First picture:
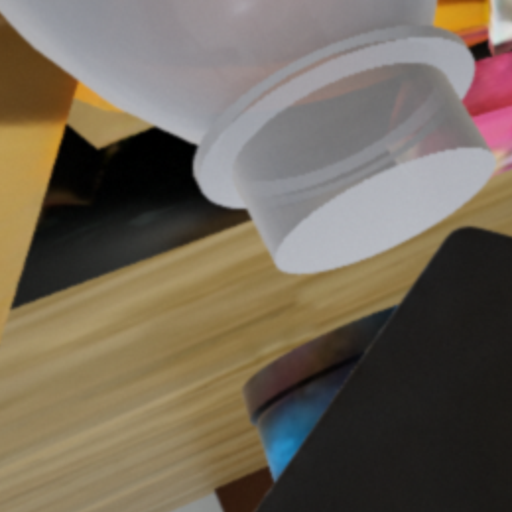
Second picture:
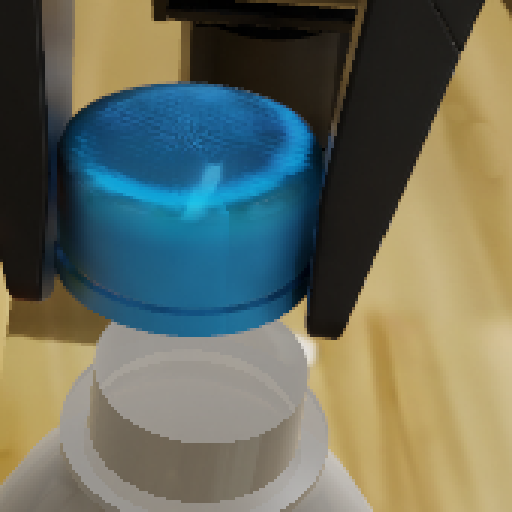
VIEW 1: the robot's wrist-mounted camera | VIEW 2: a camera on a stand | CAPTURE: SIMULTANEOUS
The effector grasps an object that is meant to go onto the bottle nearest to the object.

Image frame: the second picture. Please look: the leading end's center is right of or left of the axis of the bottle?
Left
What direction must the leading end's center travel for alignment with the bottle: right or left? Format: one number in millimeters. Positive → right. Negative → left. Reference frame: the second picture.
3
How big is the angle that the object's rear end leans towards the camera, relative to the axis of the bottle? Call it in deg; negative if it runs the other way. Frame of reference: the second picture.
-5
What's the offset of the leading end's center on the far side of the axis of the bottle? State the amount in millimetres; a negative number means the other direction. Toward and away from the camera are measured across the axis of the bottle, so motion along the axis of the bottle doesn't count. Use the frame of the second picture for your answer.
6
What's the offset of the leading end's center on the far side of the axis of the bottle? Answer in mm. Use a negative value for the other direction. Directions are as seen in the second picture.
6
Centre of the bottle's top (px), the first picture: (386, 214)
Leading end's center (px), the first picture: (386, 345)
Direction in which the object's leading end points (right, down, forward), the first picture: [-0.33, -0.90, 0.27]
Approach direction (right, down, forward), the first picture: [-0.42, -0.87, 0.25]
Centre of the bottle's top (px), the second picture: (200, 363)
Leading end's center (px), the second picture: (184, 254)
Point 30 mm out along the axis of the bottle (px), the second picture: (210, 167)
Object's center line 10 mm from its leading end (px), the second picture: (186, 185)
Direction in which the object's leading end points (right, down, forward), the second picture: [0.02, 0.89, 0.46]
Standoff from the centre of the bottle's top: 12 mm
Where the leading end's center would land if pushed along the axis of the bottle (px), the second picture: (181, 330)
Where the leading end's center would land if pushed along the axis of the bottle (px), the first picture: (337, 242)
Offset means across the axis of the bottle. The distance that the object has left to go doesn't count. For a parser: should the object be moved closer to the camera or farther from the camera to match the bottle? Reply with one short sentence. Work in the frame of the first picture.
It should be moved closer to the camera.
